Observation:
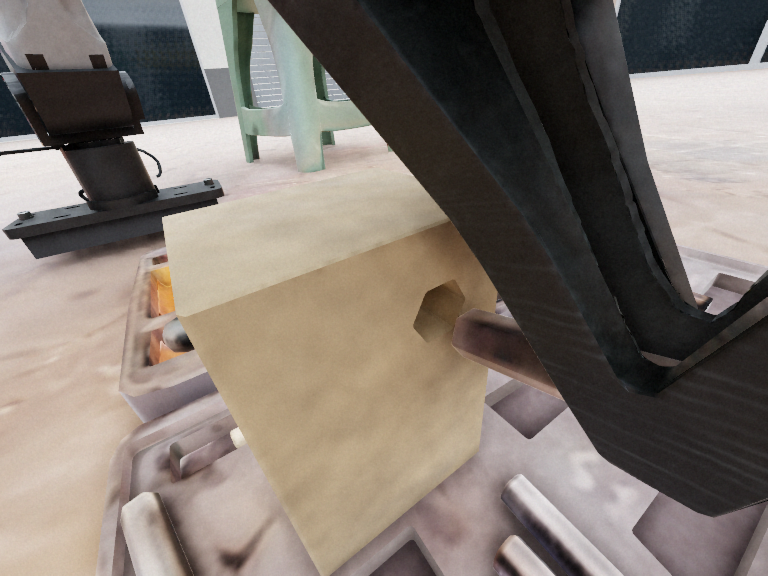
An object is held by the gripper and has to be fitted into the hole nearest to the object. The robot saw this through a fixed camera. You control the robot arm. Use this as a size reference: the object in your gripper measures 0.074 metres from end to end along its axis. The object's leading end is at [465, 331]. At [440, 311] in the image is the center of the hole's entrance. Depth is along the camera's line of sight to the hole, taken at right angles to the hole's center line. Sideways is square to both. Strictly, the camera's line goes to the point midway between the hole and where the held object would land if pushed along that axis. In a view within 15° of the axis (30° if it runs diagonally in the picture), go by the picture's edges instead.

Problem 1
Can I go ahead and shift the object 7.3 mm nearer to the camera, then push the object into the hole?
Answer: Not yet. Tilt the object's tail end 12.1° toward the bottom of the picture and 9.2° further from the camera, pivoting on its leading end. Then make that move, and push it straight in.
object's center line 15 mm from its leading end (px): [527, 352]
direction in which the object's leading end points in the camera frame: [-0.55, -0.15, 0.82]
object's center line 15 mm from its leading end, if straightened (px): [524, 371]
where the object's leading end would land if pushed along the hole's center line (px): [454, 324]
